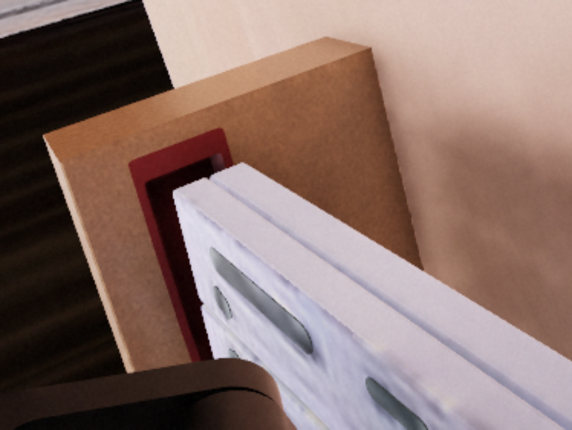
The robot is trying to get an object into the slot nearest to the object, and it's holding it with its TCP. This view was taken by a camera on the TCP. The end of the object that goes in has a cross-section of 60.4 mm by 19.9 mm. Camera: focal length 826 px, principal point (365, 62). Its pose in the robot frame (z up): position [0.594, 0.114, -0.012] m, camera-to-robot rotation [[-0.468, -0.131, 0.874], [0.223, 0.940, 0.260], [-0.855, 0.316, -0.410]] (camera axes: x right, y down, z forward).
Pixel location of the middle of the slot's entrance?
(214, 271)
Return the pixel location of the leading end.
(232, 280)
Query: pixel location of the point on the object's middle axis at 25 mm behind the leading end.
(279, 321)
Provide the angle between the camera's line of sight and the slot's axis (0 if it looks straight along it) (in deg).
27.8
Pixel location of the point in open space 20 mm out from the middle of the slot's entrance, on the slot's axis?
(239, 299)
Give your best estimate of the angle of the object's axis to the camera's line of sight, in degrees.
35.4
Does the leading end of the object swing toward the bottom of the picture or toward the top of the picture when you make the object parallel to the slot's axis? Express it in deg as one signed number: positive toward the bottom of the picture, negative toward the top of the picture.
2.9
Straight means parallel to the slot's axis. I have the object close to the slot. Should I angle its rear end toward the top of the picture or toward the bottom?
Top
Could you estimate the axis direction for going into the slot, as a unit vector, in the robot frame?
[1.00, 0.00, 0.00]
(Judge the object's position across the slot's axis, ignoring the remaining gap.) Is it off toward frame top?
Yes
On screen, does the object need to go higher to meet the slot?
No
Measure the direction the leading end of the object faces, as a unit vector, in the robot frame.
[0.99, -0.08, 0.10]
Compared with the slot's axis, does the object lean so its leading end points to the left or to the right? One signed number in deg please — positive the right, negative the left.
-6.6
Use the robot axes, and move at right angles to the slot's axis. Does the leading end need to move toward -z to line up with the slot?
No
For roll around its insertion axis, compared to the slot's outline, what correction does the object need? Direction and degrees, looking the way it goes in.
Counterclockwise 2.3°
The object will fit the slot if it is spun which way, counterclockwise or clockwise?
counterclockwise
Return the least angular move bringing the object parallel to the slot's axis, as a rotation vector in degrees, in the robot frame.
[0, 6, 4]
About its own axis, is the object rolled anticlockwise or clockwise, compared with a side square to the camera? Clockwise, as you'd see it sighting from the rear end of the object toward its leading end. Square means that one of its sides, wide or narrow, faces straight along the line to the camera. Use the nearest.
Clockwise
